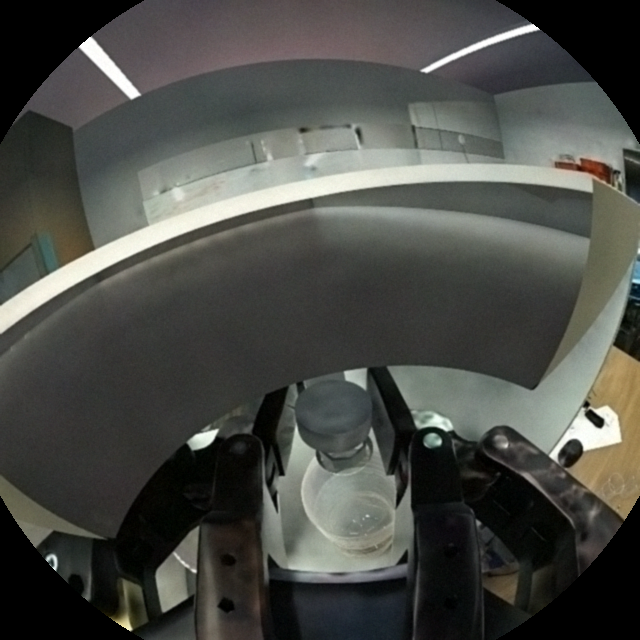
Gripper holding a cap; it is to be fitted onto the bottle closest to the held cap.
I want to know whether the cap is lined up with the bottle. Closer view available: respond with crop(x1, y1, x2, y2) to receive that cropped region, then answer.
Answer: crop(280, 370, 420, 510)
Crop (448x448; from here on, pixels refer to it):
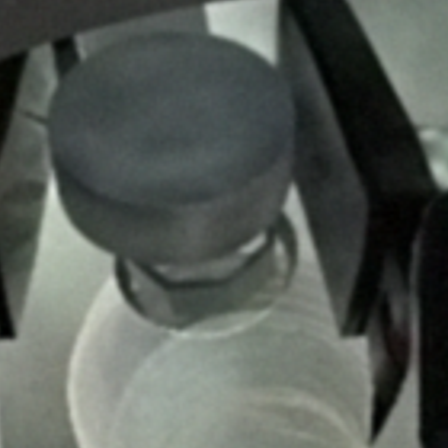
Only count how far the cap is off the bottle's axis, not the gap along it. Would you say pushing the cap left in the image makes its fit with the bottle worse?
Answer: Yes
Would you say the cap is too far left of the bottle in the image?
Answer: Yes
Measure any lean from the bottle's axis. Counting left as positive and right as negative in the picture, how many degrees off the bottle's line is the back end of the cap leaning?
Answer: -6°
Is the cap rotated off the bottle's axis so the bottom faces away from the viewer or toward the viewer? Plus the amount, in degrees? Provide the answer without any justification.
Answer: toward, 1 degree
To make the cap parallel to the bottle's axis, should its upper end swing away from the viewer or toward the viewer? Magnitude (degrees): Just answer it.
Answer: toward, 1 degree
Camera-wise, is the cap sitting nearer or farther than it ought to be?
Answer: nearer
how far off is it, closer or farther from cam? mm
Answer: closer, 5 mm
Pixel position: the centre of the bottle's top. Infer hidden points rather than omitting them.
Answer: (198, 225)
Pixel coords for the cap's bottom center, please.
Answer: (173, 172)
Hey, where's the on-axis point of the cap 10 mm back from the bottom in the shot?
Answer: (170, 114)
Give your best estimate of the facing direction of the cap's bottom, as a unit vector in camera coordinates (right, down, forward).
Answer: [0.08, 0.90, 0.44]
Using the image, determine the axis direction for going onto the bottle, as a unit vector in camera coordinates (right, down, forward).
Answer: [0.19, 0.87, 0.46]
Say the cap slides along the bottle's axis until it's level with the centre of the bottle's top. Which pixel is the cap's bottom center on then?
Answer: (195, 256)
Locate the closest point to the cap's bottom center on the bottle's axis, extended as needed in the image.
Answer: (178, 138)
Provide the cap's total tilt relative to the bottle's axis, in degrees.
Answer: 7 degrees
